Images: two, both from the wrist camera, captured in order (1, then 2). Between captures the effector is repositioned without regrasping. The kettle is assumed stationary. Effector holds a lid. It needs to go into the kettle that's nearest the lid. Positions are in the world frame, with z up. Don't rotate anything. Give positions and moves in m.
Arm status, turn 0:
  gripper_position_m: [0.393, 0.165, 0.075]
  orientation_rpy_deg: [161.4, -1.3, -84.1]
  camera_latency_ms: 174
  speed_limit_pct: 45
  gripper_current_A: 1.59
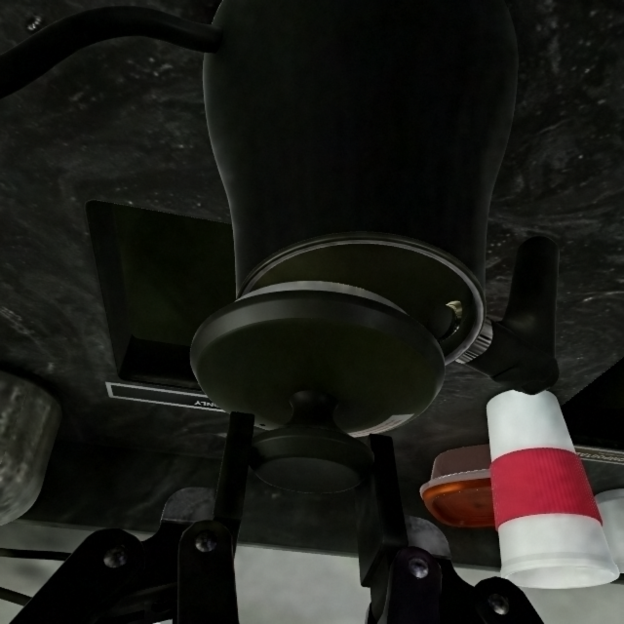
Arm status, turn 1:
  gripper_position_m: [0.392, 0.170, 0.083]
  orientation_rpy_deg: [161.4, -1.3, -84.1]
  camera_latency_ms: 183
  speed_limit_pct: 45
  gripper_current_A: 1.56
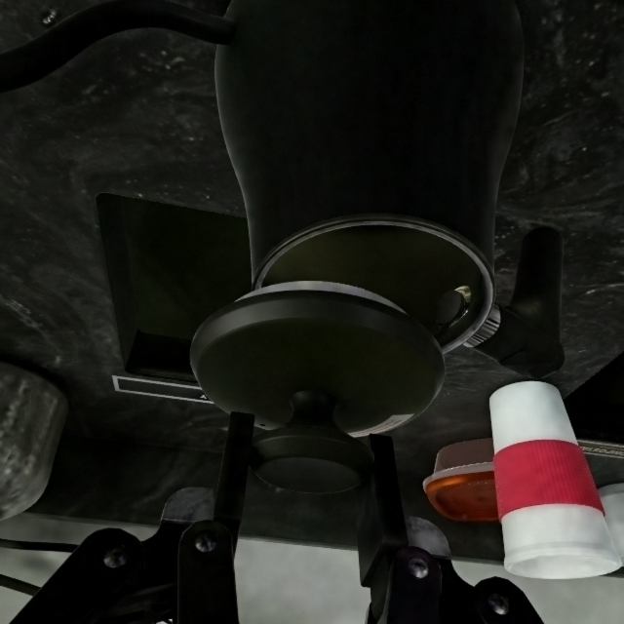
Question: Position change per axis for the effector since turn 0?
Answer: [-0.001, 0.005, 0.008]
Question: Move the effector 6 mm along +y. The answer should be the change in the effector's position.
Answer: [0.000, 0.006, 0.000]
